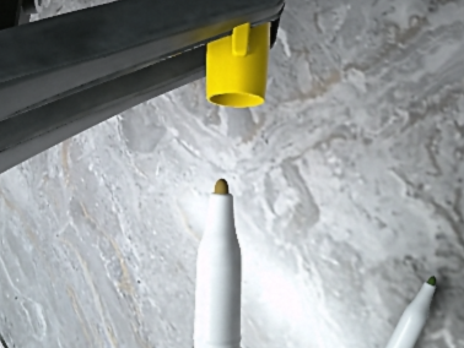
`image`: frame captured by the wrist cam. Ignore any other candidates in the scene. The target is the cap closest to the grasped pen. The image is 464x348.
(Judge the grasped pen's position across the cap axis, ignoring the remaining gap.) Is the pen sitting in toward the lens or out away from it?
in
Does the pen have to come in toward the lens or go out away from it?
out
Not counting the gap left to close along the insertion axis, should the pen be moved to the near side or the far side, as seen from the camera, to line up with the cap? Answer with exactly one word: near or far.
far
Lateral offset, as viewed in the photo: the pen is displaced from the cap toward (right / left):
Left
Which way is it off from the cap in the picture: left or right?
Left
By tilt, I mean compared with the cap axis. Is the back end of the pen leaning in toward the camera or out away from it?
away
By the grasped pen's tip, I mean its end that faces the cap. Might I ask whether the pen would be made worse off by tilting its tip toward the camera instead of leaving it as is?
Yes
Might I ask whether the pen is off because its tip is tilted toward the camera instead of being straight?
Yes
